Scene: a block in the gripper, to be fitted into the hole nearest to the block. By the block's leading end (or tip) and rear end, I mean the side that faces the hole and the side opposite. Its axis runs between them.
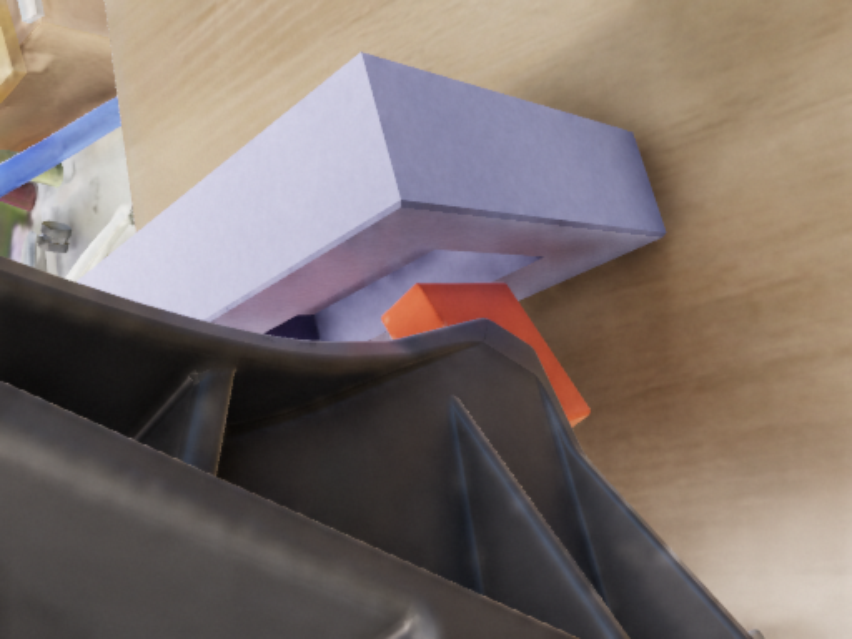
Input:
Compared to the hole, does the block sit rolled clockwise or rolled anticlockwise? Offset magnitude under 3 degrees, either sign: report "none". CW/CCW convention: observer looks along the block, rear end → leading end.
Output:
clockwise
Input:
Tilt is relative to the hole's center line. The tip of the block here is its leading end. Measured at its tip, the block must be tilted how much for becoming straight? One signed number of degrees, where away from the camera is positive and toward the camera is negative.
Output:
-8°
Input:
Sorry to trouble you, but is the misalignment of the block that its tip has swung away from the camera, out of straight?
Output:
Yes
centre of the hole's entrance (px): (362, 316)
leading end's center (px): (357, 376)
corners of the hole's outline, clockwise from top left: (196, 369), (419, 248), (545, 256), (324, 360)
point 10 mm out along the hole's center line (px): (374, 366)
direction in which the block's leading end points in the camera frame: [-0.51, -0.81, 0.31]
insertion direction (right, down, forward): [-0.25, -0.95, 0.21]
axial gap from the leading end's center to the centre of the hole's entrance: 11 mm
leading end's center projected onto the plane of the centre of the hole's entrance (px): (344, 320)
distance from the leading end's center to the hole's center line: 4 mm
